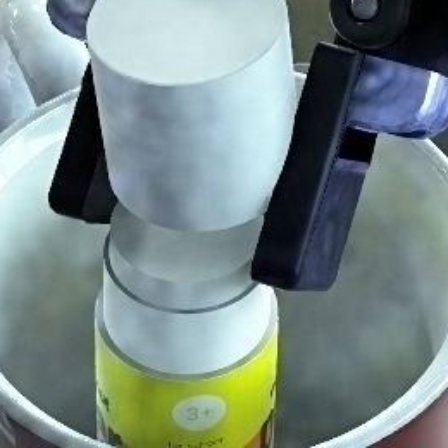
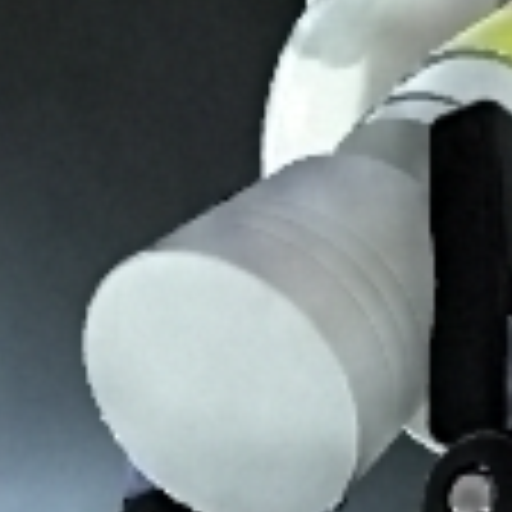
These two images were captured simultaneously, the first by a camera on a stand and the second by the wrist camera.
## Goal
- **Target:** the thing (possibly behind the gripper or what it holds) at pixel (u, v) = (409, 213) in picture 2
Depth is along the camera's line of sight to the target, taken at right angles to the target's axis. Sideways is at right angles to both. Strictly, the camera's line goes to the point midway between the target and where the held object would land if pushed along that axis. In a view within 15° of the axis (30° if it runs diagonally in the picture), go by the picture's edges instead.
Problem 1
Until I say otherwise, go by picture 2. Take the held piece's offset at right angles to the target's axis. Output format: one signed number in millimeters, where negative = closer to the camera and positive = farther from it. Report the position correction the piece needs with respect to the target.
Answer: -2.5

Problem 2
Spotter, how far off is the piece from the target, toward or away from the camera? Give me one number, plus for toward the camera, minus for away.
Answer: -2.5 mm

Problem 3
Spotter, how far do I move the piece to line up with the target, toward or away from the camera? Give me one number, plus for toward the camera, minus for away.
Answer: +2.5 mm

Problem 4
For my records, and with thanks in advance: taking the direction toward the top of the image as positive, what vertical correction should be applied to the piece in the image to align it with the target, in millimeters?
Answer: +1.8 mm

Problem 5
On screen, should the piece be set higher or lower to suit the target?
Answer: higher

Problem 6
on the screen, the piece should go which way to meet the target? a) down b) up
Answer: b

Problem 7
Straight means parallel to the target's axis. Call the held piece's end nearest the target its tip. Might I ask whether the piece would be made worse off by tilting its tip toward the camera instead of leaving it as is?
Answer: No
